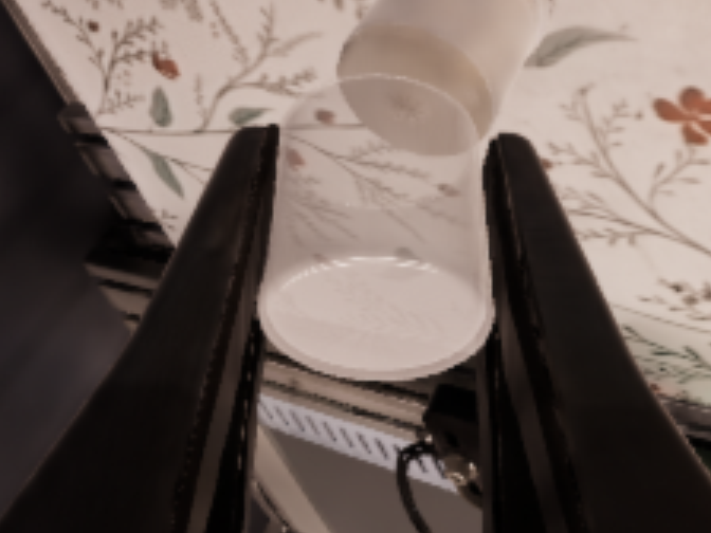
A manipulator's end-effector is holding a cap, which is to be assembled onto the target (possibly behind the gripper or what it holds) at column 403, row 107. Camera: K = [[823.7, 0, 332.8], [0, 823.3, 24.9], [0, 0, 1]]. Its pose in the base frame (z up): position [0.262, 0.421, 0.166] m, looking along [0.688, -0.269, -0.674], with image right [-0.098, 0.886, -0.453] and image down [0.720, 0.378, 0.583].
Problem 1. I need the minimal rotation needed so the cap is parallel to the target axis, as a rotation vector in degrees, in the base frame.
[24, 4, 0]
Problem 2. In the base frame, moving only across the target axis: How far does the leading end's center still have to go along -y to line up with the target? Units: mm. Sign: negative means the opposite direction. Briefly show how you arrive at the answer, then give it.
Move right ≈ 0.3 mm, along [0.21, 0.98, 0.00]
Move to the far side ≈ -0.4 mm, along [0.98, -0.21, 0.00]
y: 0.3 × 0.98 + -0.4 × -0.21 = 0.4 mm
Final answer: -0.4
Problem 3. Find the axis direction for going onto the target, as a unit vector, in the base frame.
[0.00, 0.00, -1.00]
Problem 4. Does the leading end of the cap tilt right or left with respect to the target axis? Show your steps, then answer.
Leading end at [376, 146]
20 mm back along its center line: [375, 281]
If it were straight, that would be at [303, 266]
The difference has a component of 68.8 px right
At about 9.04 px/mm, that's 68.8 / 9.04 = 7.6 mm
Its back end leans asin(7.6 / 20) = 22° that way, so its leading end points left
Final answer: Left
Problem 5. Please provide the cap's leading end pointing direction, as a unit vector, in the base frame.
[0.06, -0.40, -0.91]
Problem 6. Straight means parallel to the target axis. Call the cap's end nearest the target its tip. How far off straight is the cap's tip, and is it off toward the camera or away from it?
9°, away from the camera
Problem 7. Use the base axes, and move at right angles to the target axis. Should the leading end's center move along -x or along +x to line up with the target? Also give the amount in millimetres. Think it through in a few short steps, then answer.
Move right ≈ 0.3 mm, along [0.21, 0.98, 0.00]
Move to the far side ≈ -0.4 mm, along [0.98, -0.21, 0.00]
x: 0.3 × 0.21 + -0.4 × 0.98 = -0.3 mm
Final answer: -x, 0.3 mm
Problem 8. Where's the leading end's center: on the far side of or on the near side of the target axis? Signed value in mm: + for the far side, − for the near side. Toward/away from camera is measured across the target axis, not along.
0.4
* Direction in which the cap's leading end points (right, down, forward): [0.05, -0.64, 0.77]
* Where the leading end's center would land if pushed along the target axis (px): [400, 107]
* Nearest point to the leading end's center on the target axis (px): [379, 146]
